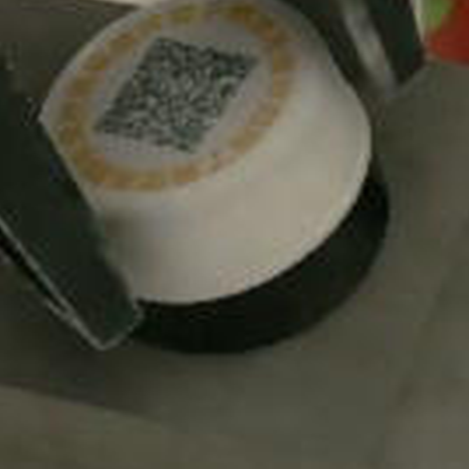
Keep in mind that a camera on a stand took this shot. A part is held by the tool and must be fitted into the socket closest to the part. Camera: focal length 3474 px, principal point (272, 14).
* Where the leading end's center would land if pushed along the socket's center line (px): (234, 215)
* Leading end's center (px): (221, 180)
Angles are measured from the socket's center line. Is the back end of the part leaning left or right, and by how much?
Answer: Left, 6°
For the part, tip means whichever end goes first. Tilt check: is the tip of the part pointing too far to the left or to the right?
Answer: right
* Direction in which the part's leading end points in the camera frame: [0.34, 0.68, 0.66]
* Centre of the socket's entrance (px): (231, 219)
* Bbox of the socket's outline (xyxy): [76, 90, 387, 354]
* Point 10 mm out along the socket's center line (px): (210, 160)
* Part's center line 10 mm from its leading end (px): (185, 112)
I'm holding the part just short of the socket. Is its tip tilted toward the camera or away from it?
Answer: Toward the camera.
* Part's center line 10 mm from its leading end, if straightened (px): (200, 119)
